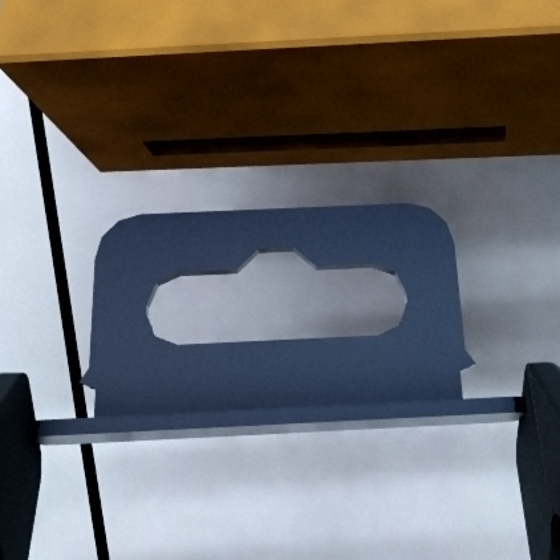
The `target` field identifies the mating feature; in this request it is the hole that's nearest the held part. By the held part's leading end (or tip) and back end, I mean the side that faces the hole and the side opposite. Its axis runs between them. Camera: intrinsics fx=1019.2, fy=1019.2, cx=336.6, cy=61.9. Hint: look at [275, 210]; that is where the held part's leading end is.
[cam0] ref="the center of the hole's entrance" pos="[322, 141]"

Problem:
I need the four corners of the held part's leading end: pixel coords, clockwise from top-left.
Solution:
[111, 215], [435, 201], [434, 206], [114, 219]
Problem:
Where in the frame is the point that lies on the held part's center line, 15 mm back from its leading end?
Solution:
[278, 341]
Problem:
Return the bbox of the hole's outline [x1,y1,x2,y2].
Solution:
[142, 126, 505, 155]
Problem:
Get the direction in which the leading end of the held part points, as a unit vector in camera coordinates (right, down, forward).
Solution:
[-0.05, -0.90, 0.43]
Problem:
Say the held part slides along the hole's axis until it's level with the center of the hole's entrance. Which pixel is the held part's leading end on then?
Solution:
[278, 139]
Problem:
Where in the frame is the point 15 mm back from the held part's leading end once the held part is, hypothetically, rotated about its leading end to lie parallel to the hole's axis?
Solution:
[269, 341]
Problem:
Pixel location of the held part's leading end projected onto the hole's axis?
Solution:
[320, 212]
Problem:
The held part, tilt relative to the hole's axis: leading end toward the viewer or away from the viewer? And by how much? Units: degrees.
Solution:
Toward, 1.1°
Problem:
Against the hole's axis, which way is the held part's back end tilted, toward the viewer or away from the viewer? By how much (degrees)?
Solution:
Away, 1.1°
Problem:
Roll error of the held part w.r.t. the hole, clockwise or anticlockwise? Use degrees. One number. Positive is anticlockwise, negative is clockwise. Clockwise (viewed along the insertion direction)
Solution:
-9.4
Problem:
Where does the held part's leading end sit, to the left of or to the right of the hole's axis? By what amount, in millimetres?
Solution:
Left, 5.4 mm
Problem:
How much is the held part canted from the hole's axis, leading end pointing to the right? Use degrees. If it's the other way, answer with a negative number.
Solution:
-3.8
